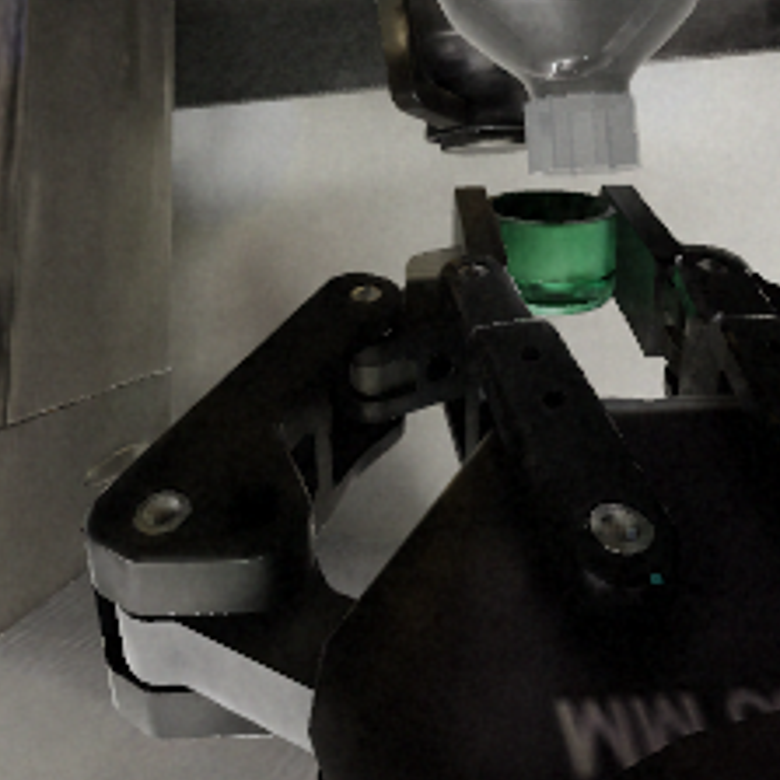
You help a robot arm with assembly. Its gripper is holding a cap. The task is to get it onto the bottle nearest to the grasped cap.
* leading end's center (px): (547, 205)
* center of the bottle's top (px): (585, 172)
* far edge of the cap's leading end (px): (549, 189)
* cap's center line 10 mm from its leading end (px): (547, 248)
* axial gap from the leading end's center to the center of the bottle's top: 7 mm
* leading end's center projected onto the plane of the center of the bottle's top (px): (544, 174)
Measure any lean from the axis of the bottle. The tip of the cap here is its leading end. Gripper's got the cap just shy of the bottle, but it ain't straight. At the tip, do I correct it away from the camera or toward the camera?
Away
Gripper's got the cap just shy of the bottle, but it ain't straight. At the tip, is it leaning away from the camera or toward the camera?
Toward
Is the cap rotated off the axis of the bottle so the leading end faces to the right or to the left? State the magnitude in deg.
4° right
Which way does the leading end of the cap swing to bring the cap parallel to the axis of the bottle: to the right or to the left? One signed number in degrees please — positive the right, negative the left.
-4
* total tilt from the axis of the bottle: 18°
